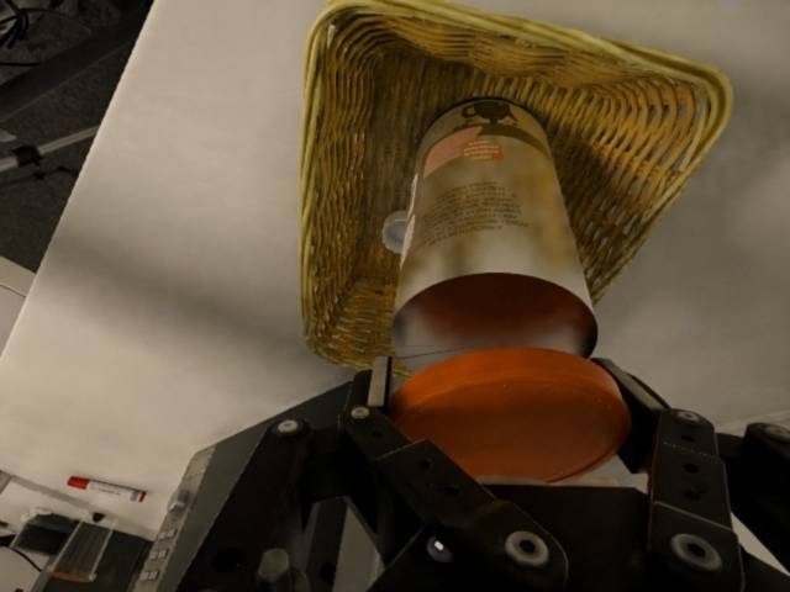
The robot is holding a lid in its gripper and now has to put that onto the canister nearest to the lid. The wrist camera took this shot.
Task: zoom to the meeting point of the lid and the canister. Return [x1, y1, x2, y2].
[300, 160, 670, 530]
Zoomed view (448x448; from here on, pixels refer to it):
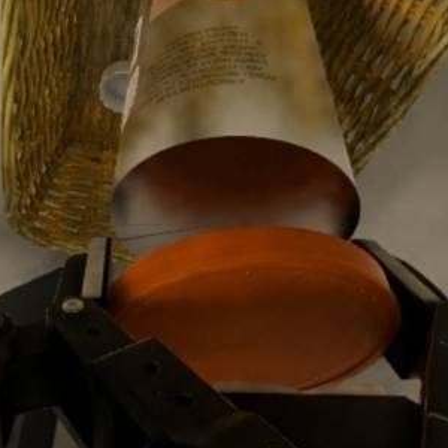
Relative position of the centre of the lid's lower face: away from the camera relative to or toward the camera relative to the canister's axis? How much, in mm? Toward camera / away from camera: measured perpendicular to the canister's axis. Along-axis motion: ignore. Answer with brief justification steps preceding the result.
Leading end at (239, 314), canister at (229, 222)
Gap along the axis ≈ 25.6 mm
Pushed straight on, it lands at (235, 236)
Its miss has a component of 14.2 px away from the camera
Scale that way ≈ 1.93 px/mm
Offset = 14.2 / 1.93 = 7.4 mm
So: 7.4 mm away
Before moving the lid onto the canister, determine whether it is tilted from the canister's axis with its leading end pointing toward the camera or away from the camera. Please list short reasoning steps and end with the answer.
If it were straight, the lid would be seen about 63° from end-on
It's seen about 61° from end-on
Its rear end leans 63 - 61 = 2° toward the camera, so its leading end points away from the camera
So: Away
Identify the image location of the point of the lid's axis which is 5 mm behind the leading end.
(242, 330)
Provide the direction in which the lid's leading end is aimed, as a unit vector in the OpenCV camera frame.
[0.00, -0.69, 0.72]
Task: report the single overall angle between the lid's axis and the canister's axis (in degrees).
7
